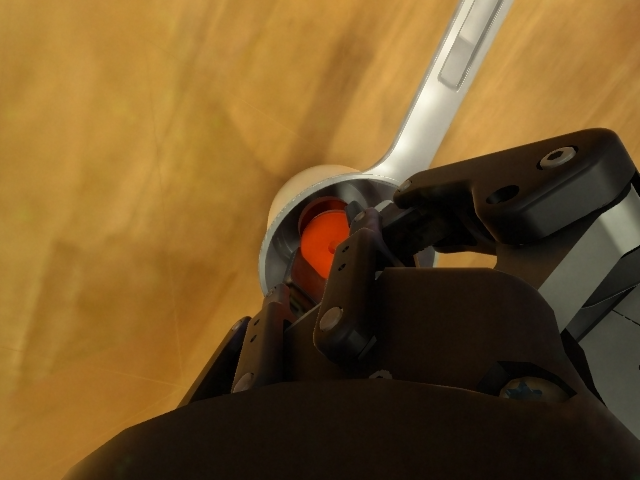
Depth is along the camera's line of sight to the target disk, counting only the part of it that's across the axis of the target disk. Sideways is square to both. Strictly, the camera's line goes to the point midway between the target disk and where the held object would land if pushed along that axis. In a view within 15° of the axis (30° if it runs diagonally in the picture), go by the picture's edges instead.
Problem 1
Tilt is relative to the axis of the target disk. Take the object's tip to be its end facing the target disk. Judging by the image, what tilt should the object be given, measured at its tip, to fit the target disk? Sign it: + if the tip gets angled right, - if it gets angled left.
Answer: -11°
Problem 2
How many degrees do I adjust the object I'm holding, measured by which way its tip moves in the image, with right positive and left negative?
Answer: -11°
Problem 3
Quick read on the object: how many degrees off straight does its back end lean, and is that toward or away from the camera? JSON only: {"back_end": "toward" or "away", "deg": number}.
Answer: {"back_end": "toward", "deg": 19}
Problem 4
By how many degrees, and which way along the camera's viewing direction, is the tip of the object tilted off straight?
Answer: 19° away from the camera
